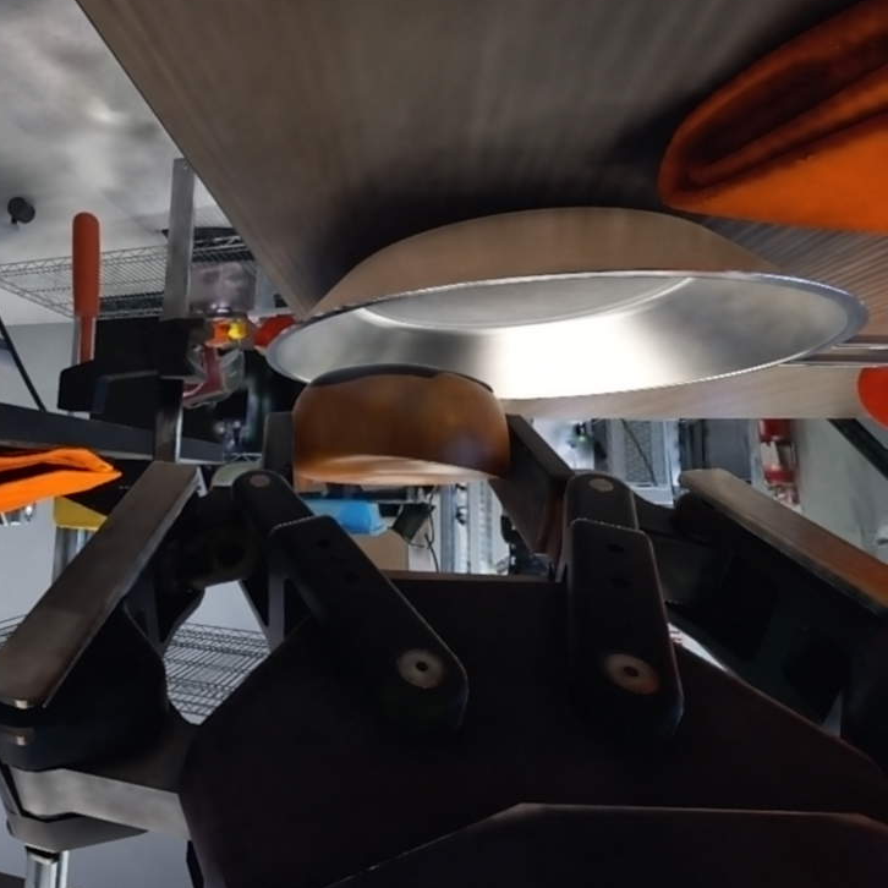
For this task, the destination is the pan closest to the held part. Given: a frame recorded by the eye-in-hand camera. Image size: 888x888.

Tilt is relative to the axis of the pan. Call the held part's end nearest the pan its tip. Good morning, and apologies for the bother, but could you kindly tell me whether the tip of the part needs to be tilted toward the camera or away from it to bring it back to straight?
Toward
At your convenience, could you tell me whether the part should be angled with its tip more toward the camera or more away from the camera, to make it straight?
Toward
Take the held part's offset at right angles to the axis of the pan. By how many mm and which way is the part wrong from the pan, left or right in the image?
30.7 mm left
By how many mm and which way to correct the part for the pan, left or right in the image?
30.7 mm right
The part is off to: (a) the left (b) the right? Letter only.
a
